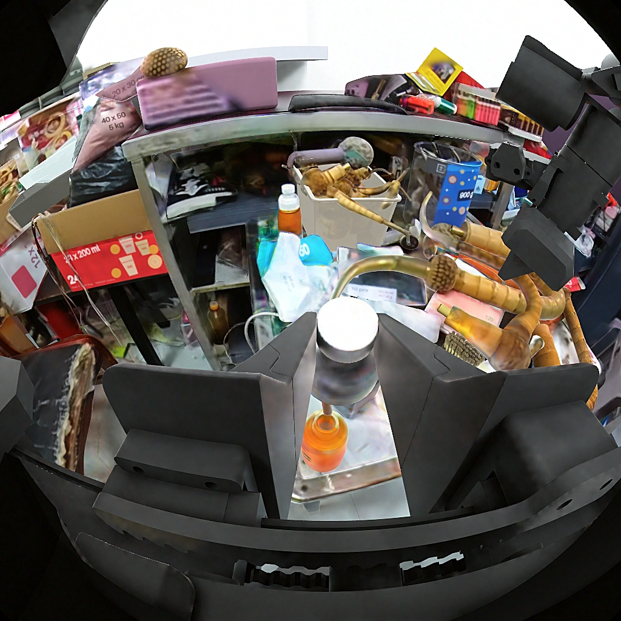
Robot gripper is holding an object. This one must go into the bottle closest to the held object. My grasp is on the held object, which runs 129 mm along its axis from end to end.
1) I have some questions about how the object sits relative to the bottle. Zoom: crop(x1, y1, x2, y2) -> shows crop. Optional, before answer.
crop(270, 360, 370, 460)
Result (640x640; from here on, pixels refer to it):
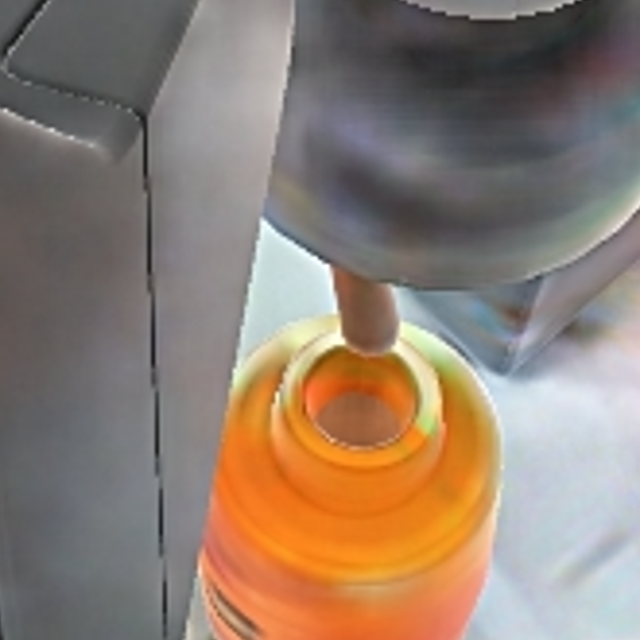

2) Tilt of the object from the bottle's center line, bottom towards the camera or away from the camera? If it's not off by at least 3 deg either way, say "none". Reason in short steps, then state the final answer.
Bottom at (370, 330)
50 mm back along its center line: (395, 196)
If it were straight, that would be at (393, 120)
The difference has a component of 72.9 px towards the camera
At about 9.42 px/mm, that's 72.9 / 9.42 = 7.7 mm
Its upper end leans asin(7.7 / 50) = 9° that way, so its bottom points away from the camera
So: Away

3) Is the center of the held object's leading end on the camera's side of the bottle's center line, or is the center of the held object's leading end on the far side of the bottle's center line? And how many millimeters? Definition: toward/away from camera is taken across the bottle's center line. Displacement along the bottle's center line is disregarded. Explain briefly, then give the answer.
Bottom at (370, 330), bottle at (361, 394)
Gap along the axis ≈ 27.2 mm
Pushed straight in, it lands at (360, 413)
Its miss has a component of 18.5 px towards the camera
Scale that way ≈ 7.12 px/mm
Offset = 18.5 / 7.12 = 2.6 mm
So: 2.6 mm to the camera's side

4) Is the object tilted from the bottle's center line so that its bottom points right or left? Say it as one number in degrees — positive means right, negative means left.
-1

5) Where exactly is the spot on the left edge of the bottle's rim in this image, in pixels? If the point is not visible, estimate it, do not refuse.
(304, 388)

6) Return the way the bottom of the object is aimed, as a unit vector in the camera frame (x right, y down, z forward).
[0.01, 0.56, 0.83]
